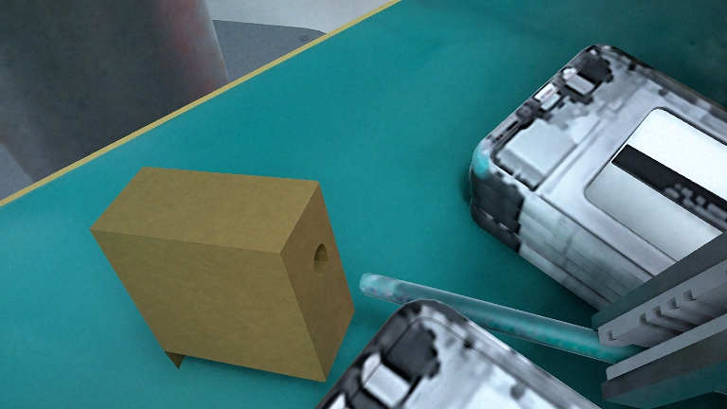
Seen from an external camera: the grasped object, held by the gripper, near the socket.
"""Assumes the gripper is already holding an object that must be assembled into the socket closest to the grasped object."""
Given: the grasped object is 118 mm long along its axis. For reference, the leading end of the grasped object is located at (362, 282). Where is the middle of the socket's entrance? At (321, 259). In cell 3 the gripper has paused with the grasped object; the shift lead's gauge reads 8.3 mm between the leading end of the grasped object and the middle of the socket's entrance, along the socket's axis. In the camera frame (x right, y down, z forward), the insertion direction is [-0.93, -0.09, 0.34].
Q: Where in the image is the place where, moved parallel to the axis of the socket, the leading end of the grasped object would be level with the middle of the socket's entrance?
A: (332, 278)
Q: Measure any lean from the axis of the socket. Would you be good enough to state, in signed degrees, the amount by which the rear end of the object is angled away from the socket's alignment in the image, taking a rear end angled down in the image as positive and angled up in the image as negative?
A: +7°
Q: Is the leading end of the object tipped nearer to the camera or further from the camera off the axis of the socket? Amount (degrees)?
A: 3 degrees nearer
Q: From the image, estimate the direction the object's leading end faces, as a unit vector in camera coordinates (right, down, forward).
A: [-0.93, -0.21, 0.31]
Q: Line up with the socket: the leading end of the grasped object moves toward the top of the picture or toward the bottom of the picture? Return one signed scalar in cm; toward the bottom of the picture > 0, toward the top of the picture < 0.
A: -0.43
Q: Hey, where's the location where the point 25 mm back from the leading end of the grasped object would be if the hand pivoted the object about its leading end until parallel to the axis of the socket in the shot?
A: (460, 296)
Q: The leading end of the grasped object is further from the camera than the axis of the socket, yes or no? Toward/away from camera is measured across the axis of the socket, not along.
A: Yes
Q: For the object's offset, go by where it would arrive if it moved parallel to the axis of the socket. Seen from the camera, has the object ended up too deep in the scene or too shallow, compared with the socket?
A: Too deep
